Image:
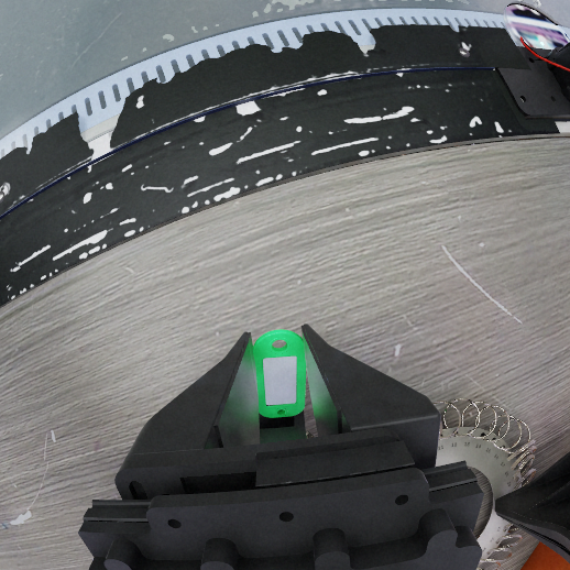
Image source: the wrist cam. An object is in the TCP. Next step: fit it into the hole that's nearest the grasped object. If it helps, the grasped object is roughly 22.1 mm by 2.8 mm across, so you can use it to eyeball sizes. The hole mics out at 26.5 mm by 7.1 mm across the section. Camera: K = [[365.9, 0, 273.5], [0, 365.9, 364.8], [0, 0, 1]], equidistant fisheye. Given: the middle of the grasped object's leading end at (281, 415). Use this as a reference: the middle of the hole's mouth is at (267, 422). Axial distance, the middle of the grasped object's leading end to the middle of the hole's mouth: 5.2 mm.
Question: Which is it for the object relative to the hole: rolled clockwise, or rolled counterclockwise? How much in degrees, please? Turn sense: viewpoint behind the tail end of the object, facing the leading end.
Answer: Counterclockwise, 3 degrees
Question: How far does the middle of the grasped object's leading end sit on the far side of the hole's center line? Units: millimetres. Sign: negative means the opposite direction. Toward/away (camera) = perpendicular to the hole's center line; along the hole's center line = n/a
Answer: 0
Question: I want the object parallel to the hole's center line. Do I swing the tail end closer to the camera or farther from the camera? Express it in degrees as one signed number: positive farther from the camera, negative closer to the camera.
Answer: -2
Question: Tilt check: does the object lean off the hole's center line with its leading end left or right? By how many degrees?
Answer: Right, 1 degree
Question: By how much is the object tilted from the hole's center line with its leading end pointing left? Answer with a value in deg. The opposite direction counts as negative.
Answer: -1
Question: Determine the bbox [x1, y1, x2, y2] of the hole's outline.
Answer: [240, 416, 294, 428]
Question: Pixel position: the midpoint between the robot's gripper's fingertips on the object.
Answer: (279, 342)
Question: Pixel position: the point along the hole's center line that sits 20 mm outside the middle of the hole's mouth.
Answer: (265, 395)
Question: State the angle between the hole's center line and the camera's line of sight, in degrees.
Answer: 38 degrees
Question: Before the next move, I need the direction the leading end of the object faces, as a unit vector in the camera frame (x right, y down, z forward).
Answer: [0.03, 0.75, 0.66]
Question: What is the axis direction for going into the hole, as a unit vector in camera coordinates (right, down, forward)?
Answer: [0.02, 0.73, 0.68]
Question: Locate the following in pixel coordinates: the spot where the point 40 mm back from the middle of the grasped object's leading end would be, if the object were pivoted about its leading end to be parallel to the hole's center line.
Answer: (280, 352)
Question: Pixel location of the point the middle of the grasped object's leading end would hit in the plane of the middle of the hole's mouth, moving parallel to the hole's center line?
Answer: (281, 422)
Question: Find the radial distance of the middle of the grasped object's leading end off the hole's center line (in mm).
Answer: 7 mm
